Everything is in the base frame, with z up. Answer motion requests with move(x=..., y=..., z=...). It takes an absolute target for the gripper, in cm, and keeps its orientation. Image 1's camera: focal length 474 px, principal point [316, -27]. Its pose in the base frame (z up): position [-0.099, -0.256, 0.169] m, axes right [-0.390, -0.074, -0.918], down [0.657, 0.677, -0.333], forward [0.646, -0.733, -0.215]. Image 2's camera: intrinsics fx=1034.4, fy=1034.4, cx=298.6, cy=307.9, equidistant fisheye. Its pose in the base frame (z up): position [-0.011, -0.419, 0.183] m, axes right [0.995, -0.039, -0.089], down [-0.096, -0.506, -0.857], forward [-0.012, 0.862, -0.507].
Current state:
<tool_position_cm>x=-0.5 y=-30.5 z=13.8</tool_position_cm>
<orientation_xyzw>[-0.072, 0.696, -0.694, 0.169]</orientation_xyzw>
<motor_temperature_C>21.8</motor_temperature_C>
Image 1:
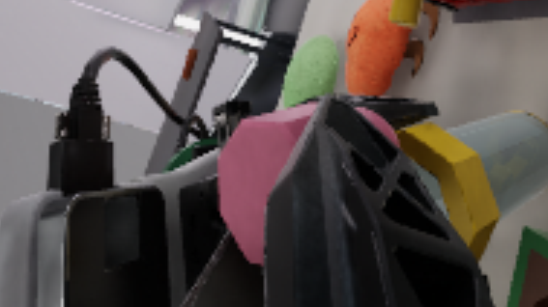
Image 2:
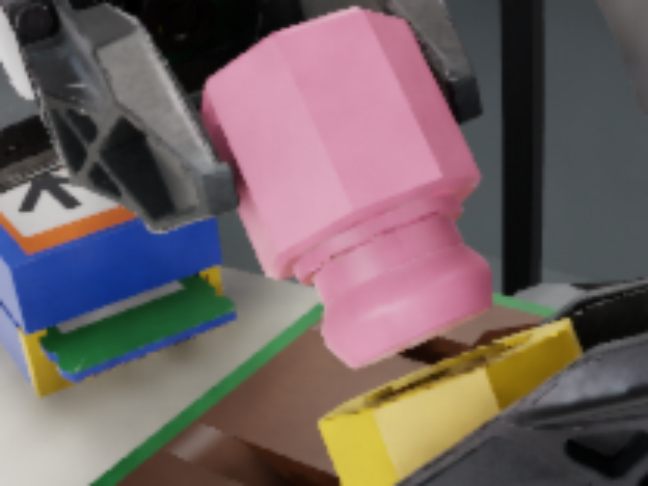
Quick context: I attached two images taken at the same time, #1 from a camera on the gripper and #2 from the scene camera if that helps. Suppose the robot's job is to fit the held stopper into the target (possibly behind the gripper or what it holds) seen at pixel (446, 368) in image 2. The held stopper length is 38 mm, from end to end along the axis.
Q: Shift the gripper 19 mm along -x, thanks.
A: move(x=-2.4, y=-30.5, z=13.8)
